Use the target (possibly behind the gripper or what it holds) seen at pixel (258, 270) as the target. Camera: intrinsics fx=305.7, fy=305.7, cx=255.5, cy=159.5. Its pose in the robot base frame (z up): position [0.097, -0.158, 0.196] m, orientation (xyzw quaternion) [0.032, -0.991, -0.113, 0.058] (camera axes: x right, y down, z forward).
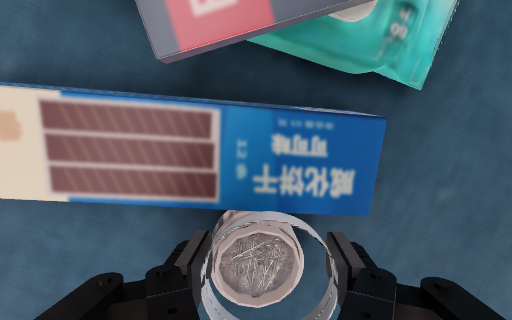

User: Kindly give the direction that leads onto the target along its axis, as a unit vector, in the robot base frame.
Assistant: [0.00, 0.00, -1.00]
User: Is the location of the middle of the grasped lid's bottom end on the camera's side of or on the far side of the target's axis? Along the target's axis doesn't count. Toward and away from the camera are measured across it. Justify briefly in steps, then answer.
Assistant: Leading end at (268, 270), target at (258, 270)
Gap along the axis ≈ 33.1 mm
Pushed straight on, it lands at (260, 237)
Its miss has a component of 32.0 px towards the camera
Scale that way ≈ 1.56 px/mm
Offset = 32.0 / 1.56 = 20.5 mm
So: Camera's side
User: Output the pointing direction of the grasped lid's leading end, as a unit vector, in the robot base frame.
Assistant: [-0.15, 0.07, -0.99]
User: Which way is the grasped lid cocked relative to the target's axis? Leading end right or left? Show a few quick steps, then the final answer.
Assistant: Leading end at (268, 270)
10 mm back along its center line: (268, 282)
If it were straight, that would be at (272, 284)
The difference has a component of 2.9 px left
At about 2.33 px/mm, that's 2.9 / 2.33 = 1.2 mm
Its rear end leans asin(1.2 / 10) = 7° that way, so its leading end points right
So: Right
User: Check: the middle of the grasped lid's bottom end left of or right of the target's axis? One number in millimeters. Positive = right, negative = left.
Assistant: 4.9
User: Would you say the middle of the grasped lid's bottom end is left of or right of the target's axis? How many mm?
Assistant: 4.9 mm right
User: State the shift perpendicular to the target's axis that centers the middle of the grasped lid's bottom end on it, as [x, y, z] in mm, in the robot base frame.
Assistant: [-1.0, 21.1, 0.0]
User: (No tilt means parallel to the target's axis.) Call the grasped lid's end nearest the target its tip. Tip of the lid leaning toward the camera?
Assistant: No
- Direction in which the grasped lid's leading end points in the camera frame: [0.04, -0.15, 0.99]
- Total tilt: 10°
